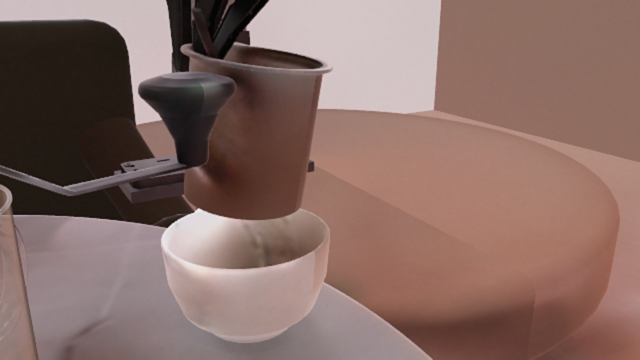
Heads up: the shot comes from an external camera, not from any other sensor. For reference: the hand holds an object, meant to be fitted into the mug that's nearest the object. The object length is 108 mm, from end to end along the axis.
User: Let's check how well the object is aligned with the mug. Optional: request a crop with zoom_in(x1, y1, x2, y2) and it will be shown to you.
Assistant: zoom_in(70, 0, 420, 350)
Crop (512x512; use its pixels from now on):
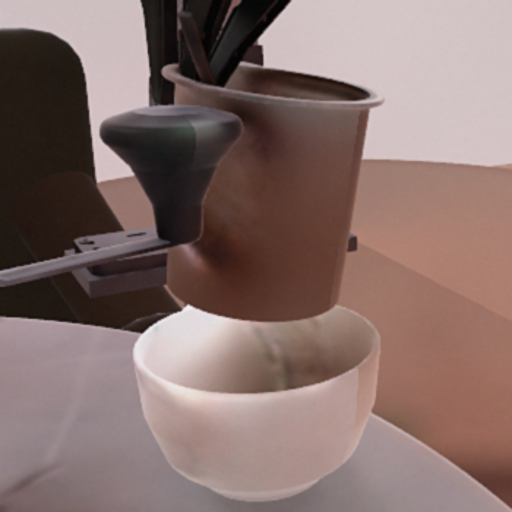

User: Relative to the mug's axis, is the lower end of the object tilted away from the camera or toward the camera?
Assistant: away

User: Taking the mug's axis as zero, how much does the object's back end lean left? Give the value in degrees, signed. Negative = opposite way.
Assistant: -8

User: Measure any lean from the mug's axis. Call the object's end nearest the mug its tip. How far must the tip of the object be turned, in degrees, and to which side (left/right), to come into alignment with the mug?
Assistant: 8 degrees, right

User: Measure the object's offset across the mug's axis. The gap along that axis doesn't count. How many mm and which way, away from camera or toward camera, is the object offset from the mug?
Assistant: 4 mm away from the camera.

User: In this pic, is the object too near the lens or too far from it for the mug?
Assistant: Too far
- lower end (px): (254, 286)
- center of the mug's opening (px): (258, 339)
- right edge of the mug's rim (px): (373, 332)
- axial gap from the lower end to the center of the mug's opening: 22 mm
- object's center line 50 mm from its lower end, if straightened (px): (249, 167)
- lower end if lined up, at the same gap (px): (256, 290)
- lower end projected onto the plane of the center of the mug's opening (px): (256, 335)
